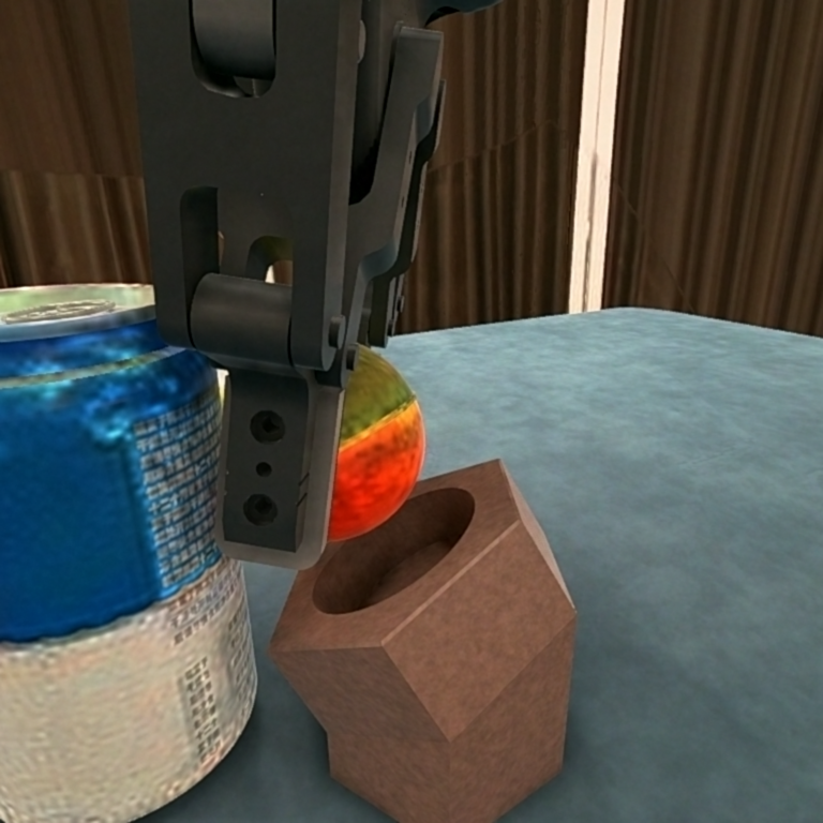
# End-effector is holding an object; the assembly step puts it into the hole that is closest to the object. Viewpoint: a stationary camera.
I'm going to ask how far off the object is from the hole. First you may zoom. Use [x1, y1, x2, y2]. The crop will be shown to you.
[190, 390, 530, 730]
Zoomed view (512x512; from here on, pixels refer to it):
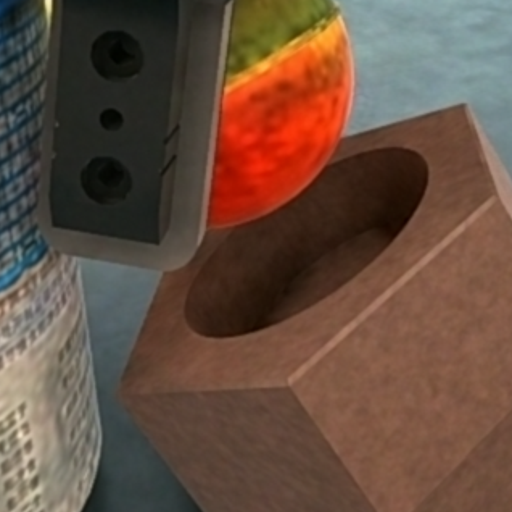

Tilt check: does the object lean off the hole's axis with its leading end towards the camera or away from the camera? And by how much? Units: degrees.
Towards, 3°

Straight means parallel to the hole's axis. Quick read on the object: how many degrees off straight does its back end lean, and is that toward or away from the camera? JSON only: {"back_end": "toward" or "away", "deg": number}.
{"back_end": "away", "deg": 3}

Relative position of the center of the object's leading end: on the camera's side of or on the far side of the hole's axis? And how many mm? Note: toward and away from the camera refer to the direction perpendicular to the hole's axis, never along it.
Far side, 6.0 mm

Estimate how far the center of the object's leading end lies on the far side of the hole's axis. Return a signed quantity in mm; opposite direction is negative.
+6.0

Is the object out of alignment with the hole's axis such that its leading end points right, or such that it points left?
Left

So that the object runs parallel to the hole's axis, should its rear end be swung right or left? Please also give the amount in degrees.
Left, 5°

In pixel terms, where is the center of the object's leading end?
(271, 203)

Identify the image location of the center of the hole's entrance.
(304, 233)

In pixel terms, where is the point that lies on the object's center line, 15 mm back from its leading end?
(230, 125)

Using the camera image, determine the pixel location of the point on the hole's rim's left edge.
(184, 318)

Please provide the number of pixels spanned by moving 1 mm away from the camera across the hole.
2.4

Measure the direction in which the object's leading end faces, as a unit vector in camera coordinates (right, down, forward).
[0.44, 0.88, 0.15]

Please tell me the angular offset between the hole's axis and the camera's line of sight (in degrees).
68°

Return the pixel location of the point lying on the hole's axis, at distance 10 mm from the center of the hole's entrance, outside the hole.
(272, 184)

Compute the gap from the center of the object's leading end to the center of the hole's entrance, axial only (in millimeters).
5.2 mm

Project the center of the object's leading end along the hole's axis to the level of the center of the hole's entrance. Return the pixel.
(288, 228)

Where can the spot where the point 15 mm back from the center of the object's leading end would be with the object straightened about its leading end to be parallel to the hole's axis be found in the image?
(223, 130)

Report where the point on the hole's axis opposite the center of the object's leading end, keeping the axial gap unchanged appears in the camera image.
(287, 207)
